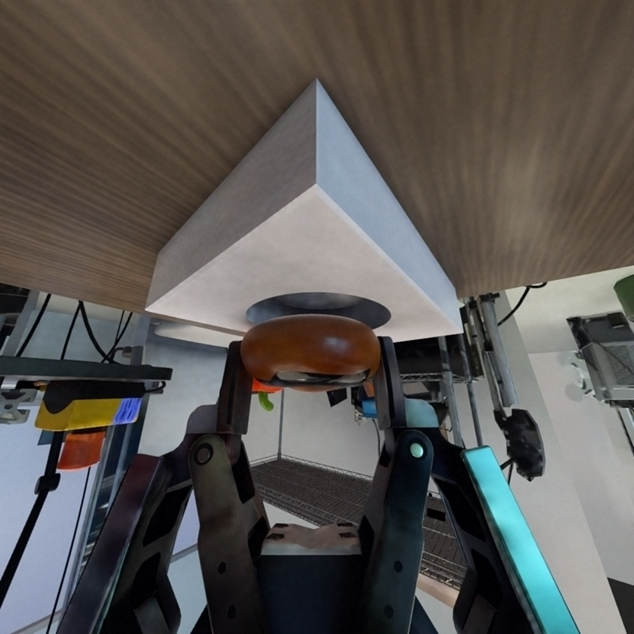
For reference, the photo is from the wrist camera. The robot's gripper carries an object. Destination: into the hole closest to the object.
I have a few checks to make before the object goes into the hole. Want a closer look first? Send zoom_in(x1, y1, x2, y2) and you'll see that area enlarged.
zoom_in(190, 180, 480, 470)
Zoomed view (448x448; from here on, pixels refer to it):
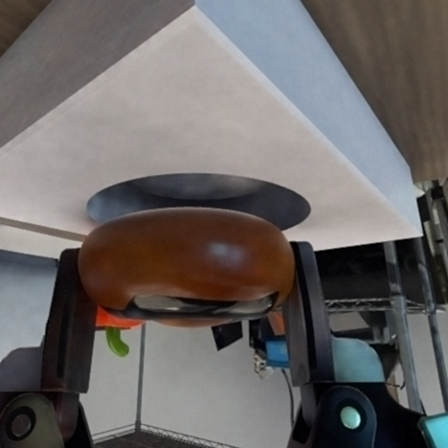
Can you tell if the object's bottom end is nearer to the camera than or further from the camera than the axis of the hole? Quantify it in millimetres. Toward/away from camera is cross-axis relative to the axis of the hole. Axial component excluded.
5.5 mm further
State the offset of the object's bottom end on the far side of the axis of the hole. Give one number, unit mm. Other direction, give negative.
5.5
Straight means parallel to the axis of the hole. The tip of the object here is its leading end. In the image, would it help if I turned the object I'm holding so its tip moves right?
Yes
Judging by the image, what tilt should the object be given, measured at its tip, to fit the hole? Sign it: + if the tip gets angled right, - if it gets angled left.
2°
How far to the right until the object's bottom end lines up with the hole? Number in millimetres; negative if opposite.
3.7
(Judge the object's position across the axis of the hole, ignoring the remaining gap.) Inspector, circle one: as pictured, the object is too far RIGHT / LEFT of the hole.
Left
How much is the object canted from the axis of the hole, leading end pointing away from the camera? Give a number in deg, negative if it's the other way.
-1
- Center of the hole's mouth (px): (198, 217)
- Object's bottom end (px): (186, 229)
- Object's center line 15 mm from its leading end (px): (187, 277)
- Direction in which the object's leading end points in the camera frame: [-0.03, -0.96, 0.29]
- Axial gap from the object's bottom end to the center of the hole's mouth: 2.2 mm
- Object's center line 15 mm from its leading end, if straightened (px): (185, 277)
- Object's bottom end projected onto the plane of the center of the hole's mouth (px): (186, 222)
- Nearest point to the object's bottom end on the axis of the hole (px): (198, 224)
